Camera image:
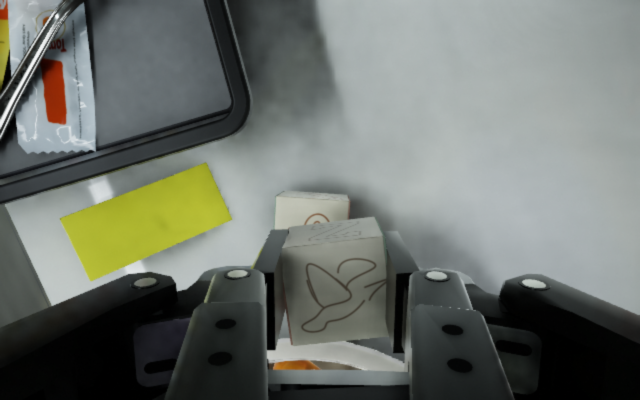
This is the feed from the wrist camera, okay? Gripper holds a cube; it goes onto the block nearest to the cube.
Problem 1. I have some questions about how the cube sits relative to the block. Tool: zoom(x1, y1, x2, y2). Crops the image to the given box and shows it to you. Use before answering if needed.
zoom(250, 120, 510, 380)
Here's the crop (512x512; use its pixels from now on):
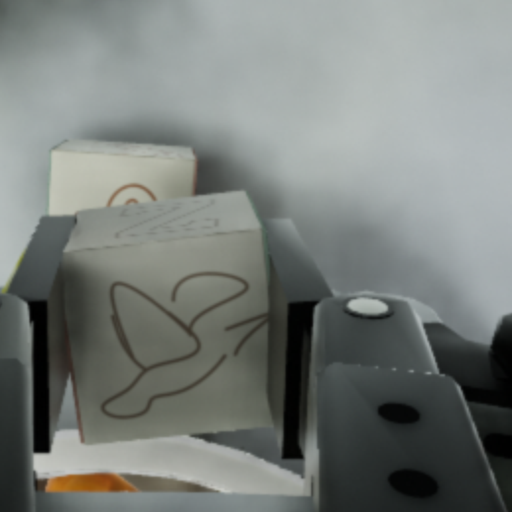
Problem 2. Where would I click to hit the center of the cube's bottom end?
[171, 280]
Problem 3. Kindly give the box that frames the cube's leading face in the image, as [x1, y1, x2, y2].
[76, 189, 266, 368]
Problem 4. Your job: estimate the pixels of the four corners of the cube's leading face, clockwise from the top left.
[76, 210], [247, 189], [266, 349], [98, 368]
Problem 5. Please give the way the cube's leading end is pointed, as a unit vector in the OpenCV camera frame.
[0.04, -0.14, 0.99]
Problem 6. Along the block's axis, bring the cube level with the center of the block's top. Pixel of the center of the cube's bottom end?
[171, 253]
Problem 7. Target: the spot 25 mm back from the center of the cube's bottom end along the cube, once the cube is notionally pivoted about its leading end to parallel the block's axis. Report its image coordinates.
[172, 321]
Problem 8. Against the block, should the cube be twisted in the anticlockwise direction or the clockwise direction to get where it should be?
clockwise
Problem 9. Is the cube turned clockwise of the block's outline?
No.
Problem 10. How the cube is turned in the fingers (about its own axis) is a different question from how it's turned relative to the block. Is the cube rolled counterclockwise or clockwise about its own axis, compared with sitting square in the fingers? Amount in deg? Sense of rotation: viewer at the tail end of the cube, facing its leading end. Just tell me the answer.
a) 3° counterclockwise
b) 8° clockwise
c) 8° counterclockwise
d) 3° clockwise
c
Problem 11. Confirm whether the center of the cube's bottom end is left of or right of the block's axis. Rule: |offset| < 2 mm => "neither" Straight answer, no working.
right
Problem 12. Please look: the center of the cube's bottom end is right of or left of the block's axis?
right
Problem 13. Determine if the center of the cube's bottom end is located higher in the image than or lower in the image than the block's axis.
lower
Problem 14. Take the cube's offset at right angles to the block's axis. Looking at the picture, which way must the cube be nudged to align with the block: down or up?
Up
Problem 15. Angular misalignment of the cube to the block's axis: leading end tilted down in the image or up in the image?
up
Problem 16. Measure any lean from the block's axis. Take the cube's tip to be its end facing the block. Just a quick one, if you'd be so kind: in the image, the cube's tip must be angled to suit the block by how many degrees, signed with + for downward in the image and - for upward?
+3°
